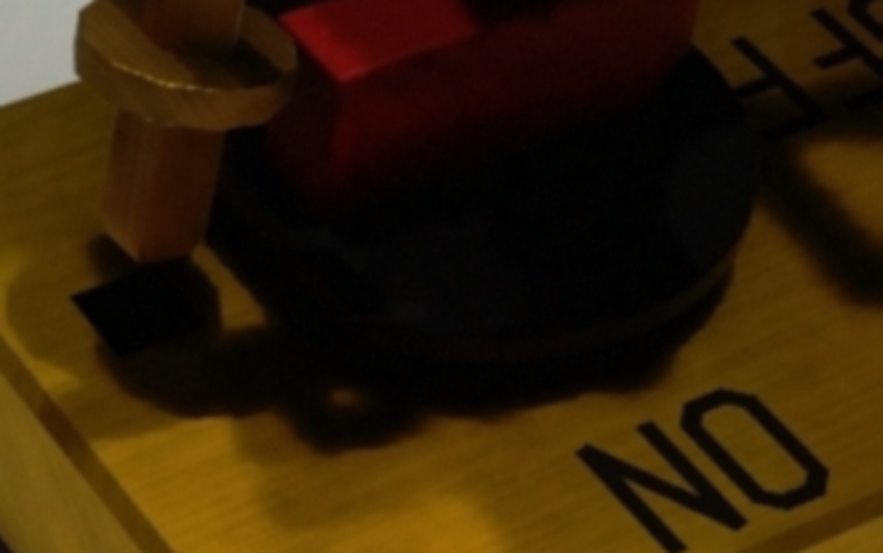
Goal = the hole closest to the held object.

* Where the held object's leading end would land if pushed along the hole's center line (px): [143, 321]
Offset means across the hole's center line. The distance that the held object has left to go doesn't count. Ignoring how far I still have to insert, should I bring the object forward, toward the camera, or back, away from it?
I should bring it back.
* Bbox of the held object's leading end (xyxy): [100, 222, 196, 268]
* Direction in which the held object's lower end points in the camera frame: [-0.18, 0.83, 0.52]
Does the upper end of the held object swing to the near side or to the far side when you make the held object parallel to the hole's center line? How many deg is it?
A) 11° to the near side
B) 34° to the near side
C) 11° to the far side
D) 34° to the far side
A
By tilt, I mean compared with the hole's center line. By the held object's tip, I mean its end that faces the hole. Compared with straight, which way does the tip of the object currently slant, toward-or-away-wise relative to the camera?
Toward the camera
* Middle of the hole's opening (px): [137, 311]
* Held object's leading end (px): [148, 245]
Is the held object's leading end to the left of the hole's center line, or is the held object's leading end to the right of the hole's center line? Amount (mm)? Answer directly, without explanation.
1 mm right
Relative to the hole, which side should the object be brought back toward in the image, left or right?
Left
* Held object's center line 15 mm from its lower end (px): [170, 130]
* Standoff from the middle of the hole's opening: 12 mm
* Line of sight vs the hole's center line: 47°
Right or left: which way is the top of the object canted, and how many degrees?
Right, 6 degrees
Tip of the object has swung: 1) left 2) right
1
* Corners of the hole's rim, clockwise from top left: [75, 298], [153, 270], [200, 324], [121, 354]
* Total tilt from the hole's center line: 13°
